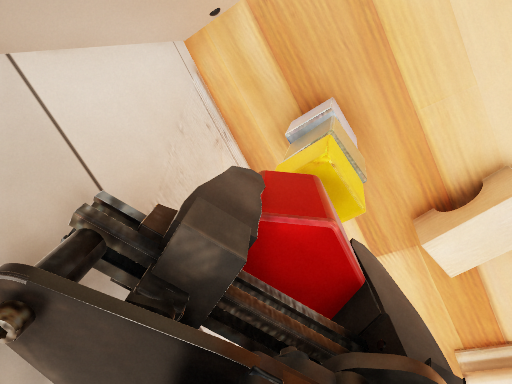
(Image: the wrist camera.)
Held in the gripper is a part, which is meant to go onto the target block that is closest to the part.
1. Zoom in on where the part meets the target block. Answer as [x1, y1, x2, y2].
[180, 100, 430, 350]
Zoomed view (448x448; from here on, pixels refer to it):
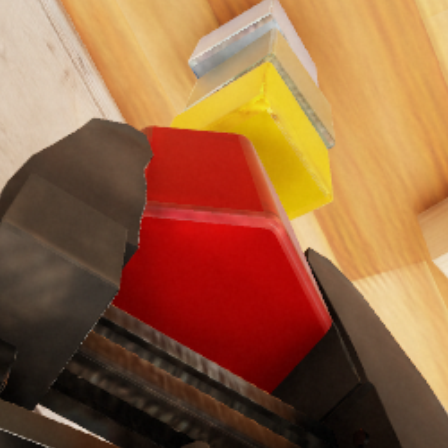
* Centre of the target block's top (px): (240, 182)
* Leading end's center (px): (186, 212)
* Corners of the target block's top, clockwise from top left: (150, 163), (265, 96), (335, 203), (219, 256)
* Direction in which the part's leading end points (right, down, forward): [0.06, -0.34, 0.94]
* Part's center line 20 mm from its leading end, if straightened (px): (169, 266)
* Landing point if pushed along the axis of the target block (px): (192, 193)

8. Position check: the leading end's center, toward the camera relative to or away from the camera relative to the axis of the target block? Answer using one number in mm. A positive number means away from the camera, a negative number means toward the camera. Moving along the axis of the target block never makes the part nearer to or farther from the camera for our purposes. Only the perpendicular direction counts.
6

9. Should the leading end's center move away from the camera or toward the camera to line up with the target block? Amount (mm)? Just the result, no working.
6 mm toward

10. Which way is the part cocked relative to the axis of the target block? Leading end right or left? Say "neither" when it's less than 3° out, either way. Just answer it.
Left

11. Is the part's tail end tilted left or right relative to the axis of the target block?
Right

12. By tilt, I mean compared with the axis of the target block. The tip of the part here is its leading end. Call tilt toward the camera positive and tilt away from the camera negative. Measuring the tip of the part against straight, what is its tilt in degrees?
-8°
